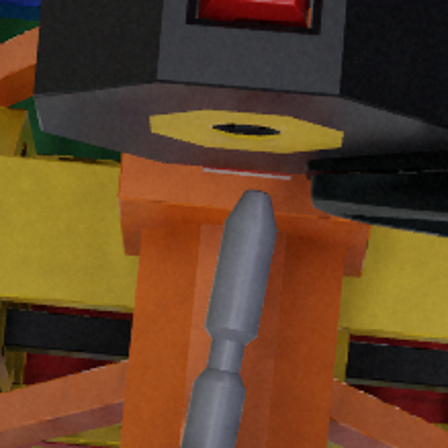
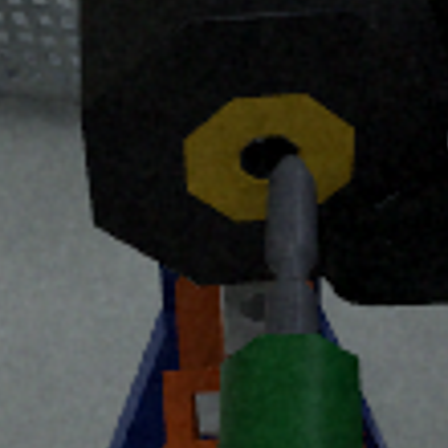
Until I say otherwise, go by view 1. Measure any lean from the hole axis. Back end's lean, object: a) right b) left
b
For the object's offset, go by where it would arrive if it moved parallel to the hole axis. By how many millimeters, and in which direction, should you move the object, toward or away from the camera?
7.0 mm away from the camera
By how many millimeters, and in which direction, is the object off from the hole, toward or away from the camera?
7.0 mm toward the camera
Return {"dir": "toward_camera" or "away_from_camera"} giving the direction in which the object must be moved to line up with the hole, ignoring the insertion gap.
{"dir": "away_from_camera"}
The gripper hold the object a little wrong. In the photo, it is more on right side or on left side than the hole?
Right side
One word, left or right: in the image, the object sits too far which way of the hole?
right
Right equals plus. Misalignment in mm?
1.8 mm
